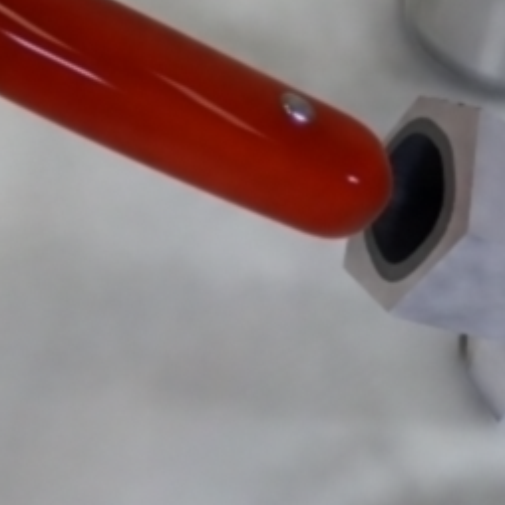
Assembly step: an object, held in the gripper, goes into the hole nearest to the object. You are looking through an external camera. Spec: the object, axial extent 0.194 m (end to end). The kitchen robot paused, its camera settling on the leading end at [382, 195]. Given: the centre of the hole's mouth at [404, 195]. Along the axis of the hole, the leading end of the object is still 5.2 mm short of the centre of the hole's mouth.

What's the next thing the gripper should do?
Shift the object 1 mm up in the image and 4 mm away from the camera. Then push it straight in.
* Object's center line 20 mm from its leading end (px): [247, 137]
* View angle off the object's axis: 62 deg
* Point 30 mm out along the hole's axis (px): [210, 113]
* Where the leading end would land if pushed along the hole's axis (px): [413, 207]
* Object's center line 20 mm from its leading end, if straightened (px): [246, 139]
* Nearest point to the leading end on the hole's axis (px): [374, 183]
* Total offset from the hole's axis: 4 mm
